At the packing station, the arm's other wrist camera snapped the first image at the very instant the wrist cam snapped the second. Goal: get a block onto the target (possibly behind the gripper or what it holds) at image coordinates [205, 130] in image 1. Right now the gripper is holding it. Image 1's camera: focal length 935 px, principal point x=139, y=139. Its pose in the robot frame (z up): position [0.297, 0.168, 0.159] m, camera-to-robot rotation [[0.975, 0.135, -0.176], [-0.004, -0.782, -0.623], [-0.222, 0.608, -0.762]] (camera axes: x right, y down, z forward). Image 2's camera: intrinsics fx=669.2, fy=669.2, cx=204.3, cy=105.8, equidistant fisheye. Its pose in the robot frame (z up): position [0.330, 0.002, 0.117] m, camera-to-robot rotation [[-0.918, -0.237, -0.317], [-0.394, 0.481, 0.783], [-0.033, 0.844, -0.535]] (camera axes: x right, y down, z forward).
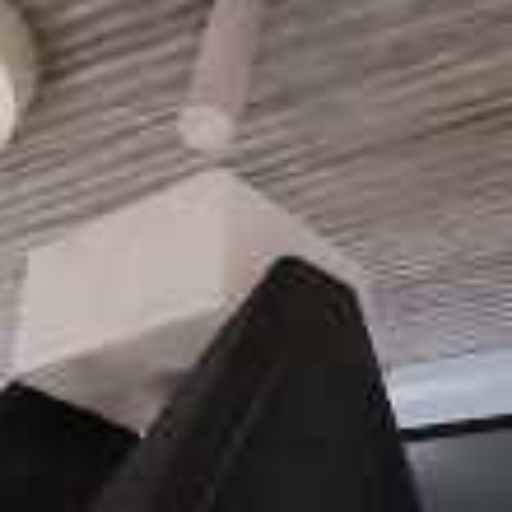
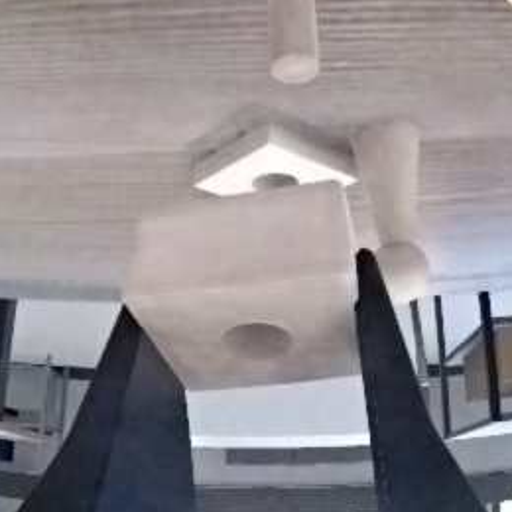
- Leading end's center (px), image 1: x=198, y=262
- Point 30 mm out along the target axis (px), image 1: x=164, y=275
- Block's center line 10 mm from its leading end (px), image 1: x=196, y=341
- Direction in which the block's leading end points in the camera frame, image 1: [0.06, -0.81, 0.59]
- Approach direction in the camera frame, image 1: [0.22, -0.61, 0.76]
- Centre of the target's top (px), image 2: x=294, y=70
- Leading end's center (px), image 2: x=258, y=254
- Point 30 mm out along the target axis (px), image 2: x=301, y=234
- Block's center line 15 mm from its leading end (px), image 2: x=257, y=338
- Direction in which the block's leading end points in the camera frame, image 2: [0.07, -0.64, 0.76]
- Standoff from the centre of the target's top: 32.1 mm
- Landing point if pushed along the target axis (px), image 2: x=257, y=79
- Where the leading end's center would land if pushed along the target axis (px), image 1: x=237, y=104
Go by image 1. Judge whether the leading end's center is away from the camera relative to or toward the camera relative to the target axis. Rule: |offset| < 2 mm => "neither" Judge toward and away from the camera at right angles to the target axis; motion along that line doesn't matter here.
Toward
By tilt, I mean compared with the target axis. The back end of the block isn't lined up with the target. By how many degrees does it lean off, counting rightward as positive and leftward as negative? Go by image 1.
+11.0°
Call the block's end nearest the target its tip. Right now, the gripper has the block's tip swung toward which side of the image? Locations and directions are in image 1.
Left
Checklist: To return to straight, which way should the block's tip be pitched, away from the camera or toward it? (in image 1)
The tip should be pitched 13.9° away from the camera.
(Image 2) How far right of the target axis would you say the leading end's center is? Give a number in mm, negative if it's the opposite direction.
-6.5
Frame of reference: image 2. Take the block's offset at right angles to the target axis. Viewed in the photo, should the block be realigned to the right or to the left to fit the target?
Right
